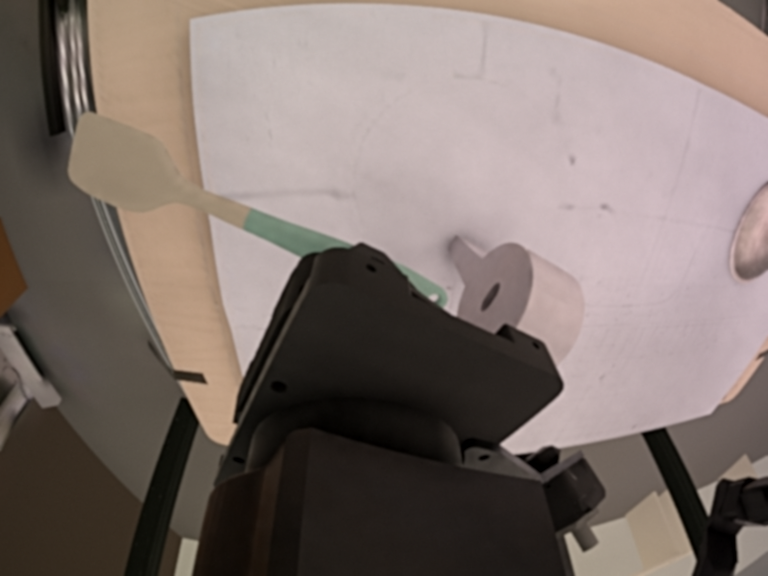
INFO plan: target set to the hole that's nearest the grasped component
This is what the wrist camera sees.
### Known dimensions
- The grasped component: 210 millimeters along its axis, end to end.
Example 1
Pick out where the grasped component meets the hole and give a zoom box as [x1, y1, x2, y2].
[390, 270, 540, 420]
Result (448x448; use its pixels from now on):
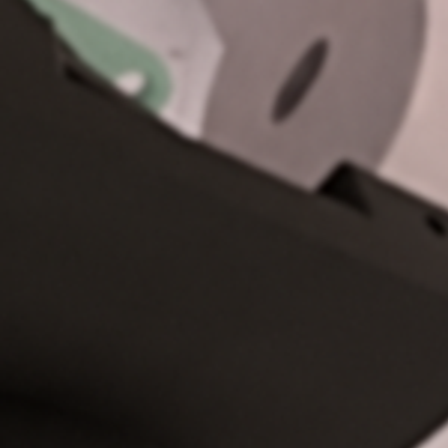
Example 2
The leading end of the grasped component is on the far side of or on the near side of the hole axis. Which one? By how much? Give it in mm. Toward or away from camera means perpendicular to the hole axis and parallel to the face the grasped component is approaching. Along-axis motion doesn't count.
9.7 mm to the near side
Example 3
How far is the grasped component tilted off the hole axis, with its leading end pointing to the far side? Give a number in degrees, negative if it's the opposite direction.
0
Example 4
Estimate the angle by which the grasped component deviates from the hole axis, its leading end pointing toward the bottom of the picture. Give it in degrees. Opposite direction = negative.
+1
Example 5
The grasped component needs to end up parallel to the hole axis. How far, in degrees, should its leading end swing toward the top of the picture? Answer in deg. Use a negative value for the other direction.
+1
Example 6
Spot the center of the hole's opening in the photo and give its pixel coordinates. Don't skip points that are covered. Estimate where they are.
[299, 81]
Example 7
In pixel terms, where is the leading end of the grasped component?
[167, 101]
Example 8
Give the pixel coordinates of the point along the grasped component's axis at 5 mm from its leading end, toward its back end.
[143, 90]
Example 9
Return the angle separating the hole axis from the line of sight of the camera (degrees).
58
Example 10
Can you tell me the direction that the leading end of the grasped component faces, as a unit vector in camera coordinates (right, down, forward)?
[0.88, 0.37, 0.29]
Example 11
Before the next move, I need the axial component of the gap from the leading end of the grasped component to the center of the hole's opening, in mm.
29.3
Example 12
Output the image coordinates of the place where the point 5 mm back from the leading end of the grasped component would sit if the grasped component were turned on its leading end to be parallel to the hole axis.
[143, 91]
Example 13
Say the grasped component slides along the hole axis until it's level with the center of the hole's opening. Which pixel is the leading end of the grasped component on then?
[297, 155]
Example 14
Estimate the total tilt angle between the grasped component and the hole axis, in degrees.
1
